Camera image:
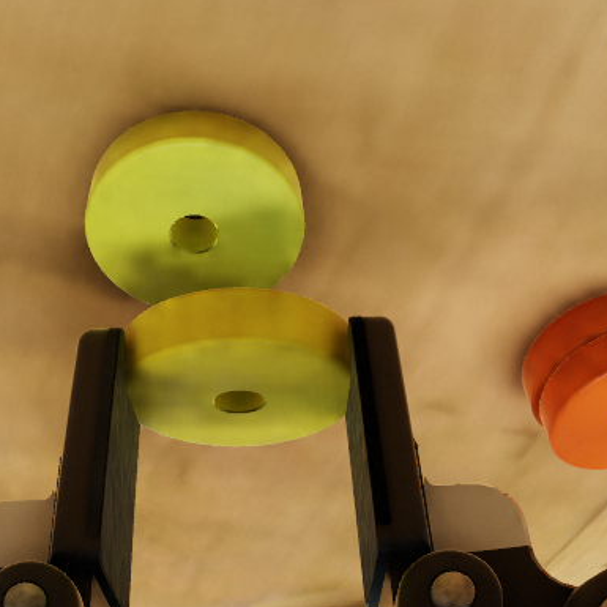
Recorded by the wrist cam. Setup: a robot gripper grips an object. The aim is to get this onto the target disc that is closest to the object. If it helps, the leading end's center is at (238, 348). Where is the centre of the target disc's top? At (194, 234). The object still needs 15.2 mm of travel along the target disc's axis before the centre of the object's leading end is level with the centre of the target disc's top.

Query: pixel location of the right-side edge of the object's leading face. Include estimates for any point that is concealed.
(354, 347)
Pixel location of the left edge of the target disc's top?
(83, 233)
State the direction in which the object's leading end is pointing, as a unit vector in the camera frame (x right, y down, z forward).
[-0.06, -0.77, 0.64]
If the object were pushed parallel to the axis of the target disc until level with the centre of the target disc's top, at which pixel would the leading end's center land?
(236, 284)
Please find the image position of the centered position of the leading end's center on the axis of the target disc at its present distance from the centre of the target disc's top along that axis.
(191, 298)
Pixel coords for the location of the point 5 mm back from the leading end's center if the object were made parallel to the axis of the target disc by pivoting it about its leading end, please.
(238, 372)
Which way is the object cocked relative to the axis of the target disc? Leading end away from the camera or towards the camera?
towards
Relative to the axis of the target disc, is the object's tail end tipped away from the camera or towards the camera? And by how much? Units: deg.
15.5° away
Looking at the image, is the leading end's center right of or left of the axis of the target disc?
right
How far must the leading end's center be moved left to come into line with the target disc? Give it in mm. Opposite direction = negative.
+7.0
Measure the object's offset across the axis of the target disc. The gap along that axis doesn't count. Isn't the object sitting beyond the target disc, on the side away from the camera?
Yes
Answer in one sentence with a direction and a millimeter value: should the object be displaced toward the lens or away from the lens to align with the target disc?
It should be displaced 10.5 mm toward the lens.
